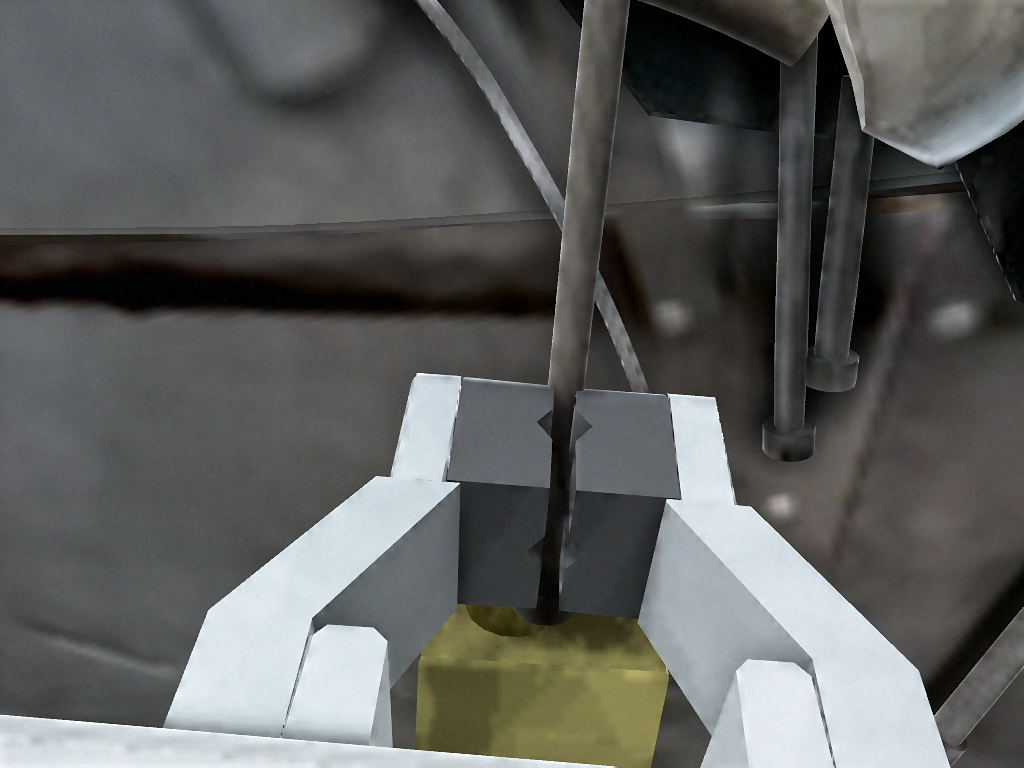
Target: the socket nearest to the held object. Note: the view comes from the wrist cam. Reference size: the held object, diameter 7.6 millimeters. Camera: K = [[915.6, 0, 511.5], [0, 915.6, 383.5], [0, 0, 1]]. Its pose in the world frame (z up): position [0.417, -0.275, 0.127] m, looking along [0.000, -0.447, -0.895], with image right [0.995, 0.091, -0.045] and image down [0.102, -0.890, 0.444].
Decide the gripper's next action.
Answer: Move the held object 4 mm left and 3 mm to the far side. Then guide it straight in.
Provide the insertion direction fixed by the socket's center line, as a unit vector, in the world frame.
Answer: [0.01, -1.00, 0.00]
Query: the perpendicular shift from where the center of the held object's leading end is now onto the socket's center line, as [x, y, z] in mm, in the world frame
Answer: [-3.7, -0.1, -3.4]
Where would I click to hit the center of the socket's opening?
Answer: [511, 605]
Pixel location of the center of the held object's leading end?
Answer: [543, 603]
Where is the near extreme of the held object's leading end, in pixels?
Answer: [541, 626]
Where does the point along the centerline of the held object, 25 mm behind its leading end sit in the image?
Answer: [562, 420]
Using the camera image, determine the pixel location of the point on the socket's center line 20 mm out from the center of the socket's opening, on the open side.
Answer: [524, 467]
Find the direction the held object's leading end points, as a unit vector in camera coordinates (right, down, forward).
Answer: [-0.07, 0.88, 0.47]
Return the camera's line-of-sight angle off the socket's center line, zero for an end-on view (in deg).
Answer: 50.0
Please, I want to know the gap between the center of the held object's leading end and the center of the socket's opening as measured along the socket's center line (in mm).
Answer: 4
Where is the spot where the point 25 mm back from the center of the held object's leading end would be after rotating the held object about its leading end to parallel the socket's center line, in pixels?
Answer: [564, 418]
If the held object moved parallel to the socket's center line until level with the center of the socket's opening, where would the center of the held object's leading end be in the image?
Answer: [540, 626]
